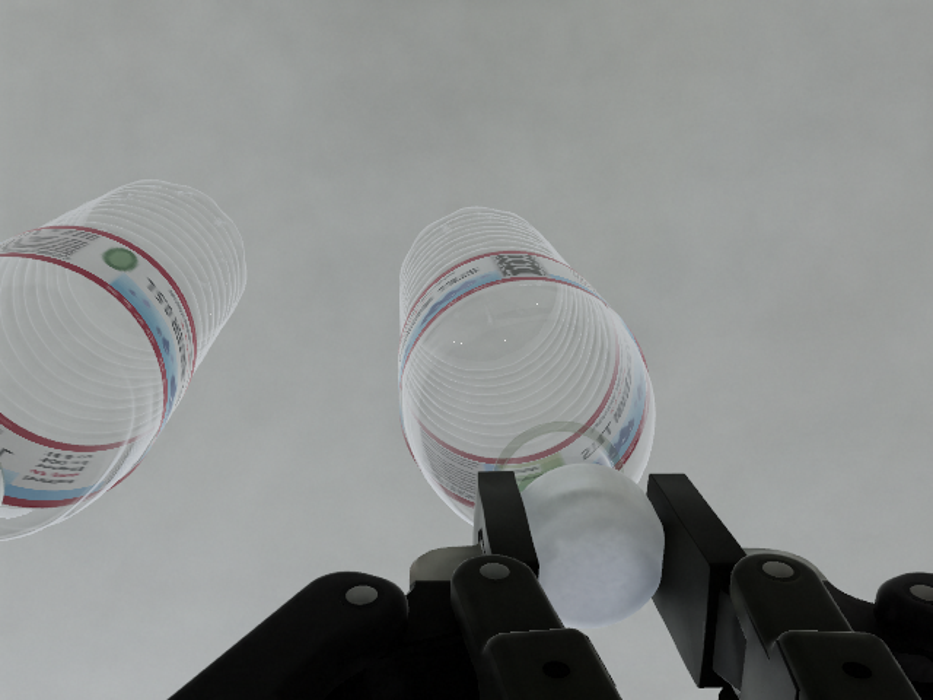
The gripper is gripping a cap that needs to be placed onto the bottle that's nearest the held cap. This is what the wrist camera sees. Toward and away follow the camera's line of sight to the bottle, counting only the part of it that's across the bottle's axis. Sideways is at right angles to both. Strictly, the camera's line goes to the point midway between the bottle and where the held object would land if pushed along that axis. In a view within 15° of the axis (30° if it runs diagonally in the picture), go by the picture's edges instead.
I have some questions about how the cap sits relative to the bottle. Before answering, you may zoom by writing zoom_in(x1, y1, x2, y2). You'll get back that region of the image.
zoom_in(440, 410, 700, 670)
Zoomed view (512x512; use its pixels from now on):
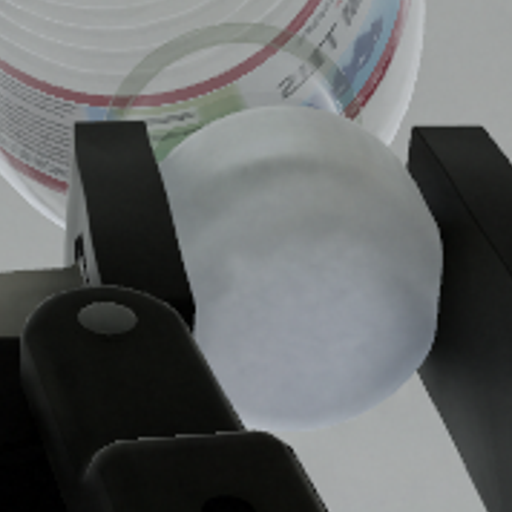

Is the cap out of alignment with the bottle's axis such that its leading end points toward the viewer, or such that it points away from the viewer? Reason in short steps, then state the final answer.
Leading end at (276, 243)
10 mm back along its center line: (296, 292)
If it were straight, that would be at (299, 300)
The difference has a component of 8.0 px toward the viewer
At about 9.62 px/mm, that's 8.0 / 9.62 = 0.8 mm
Its rear end leans asin(0.8 / 10) = 5° that way, so its leading end points away from the viewer
So: away

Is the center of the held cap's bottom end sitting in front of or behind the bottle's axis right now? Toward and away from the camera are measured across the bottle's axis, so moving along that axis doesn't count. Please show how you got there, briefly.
Leading end at (276, 243), bottle at (251, 196)
Gap along the axis ≈ 6.5 mm
Pushed straight on, it lands at (262, 210)
Its miss has a component of 17.2 px away from the viewer
Scale that way ≈ 8.95 px/mm
Offset = 17.2 / 8.95 = 1.9 mm
So: behind
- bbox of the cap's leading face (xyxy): [128, 103, 423, 378]
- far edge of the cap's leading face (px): (326, 367)
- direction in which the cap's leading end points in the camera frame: [-0.05, -0.24, 0.97]
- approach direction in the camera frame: [-0.09, -0.31, 0.95]
